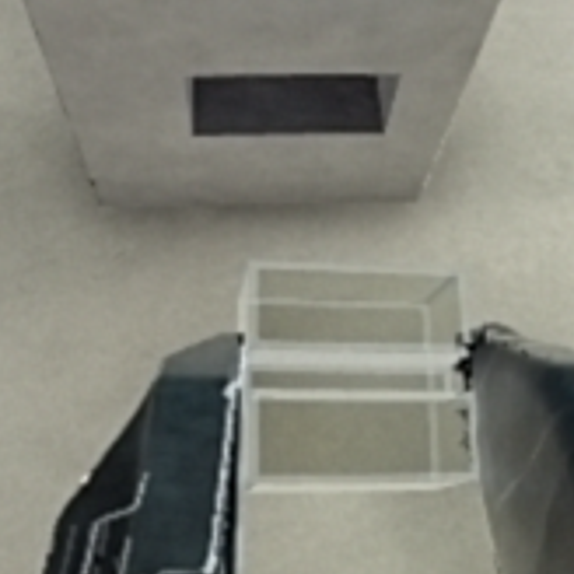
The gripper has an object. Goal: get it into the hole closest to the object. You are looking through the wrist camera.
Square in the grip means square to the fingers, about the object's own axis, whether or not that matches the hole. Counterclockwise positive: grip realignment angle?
+6°

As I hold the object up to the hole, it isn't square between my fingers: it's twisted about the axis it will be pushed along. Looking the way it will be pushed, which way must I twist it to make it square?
Counterclockwise

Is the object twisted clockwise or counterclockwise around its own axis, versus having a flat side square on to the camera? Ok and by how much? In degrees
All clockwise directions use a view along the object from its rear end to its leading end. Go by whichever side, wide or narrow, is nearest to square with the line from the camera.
clockwise, 14°

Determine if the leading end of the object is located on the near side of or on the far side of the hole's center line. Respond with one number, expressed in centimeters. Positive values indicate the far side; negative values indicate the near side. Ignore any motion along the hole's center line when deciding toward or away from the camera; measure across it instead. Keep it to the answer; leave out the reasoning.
0.41

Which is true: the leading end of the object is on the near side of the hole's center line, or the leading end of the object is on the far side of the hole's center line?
far side

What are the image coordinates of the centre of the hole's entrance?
[290, 106]

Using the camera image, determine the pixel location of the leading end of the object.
[347, 283]

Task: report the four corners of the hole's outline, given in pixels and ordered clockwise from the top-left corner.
[183, 76], [401, 74], [384, 134], [191, 136]

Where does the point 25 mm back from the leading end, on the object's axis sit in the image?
[353, 465]

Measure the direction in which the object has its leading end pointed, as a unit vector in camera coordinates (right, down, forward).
[0.00, -0.95, 0.32]

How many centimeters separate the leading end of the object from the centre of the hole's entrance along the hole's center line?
2.67 cm

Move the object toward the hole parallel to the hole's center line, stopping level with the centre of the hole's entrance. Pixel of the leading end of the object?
[334, 118]

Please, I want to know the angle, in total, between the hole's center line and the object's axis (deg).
2°
